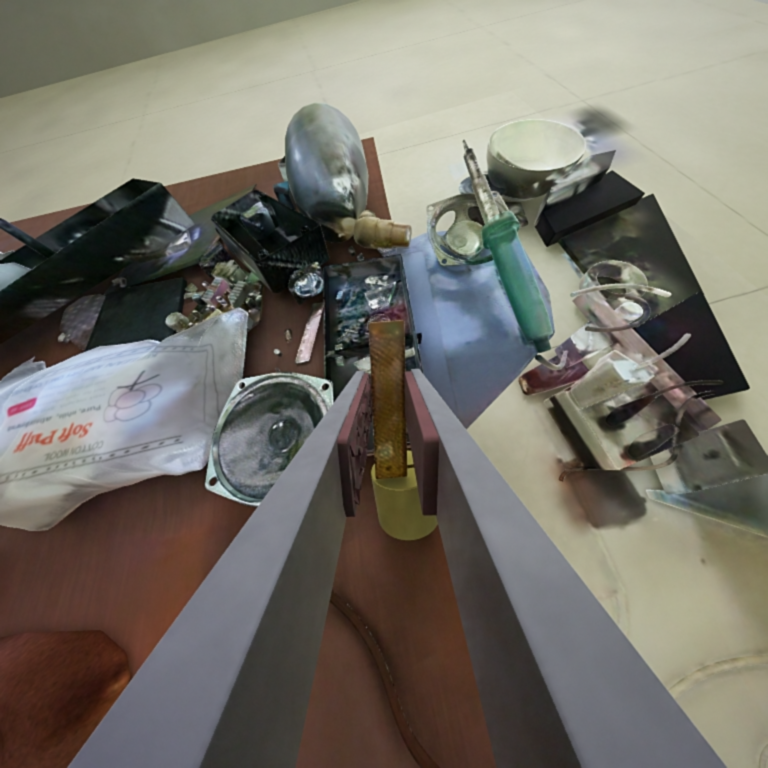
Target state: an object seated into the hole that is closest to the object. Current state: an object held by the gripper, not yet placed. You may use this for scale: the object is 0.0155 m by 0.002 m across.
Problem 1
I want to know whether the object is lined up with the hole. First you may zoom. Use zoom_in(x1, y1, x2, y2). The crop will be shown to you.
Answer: zoom_in(330, 380, 520, 570)
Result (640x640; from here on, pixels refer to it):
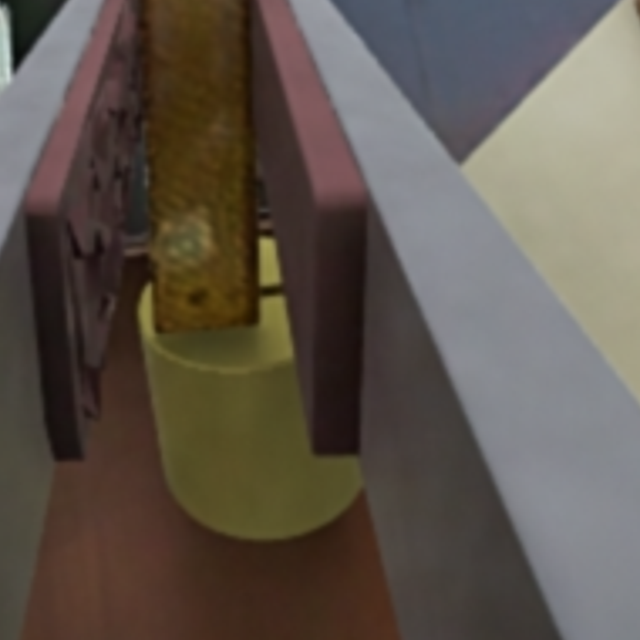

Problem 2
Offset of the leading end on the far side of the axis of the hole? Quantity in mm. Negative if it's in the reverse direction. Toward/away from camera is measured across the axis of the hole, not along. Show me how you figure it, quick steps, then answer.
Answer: Leading end at (206, 329), hole at (244, 293)
Gap along the axis ≈ 1.2 mm
Pushed straight in, it lands at (207, 336)
Its miss has a component of 37.1 px toward the camera
Scale that way ≈ 4.11 px/mm
Offset = 37.1 / 4.11 = 9.0 mm
Answer: -9.0

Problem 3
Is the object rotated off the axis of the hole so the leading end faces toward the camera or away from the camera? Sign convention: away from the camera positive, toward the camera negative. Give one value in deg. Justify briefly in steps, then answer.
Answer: If it were straight, the object would be seen about 54° from end-on
It's seen about 50° from end-on
Its tail end leans 54 - 50 = 4° toward the camera, so its leading end points away from the camera
Answer: 4

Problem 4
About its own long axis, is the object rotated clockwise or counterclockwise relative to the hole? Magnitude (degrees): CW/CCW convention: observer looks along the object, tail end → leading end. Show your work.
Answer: Across its leading end, its midline runs from (153, 330) to (258, 328)
Matched to the hole, that would run from (153, 331) to (258, 327)
So it's rolled about 1° clockwise
Answer: Clockwise, 1 deg

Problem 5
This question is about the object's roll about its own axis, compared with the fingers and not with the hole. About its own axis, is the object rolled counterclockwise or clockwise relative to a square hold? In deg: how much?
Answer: 0 deg
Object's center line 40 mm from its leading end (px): (196, 70)
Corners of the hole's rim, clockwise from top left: (191, 294), (296, 281), (298, 293), (191, 306)
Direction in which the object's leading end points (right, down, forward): [0.04, 0.96, 0.29]
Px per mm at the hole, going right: 6.4
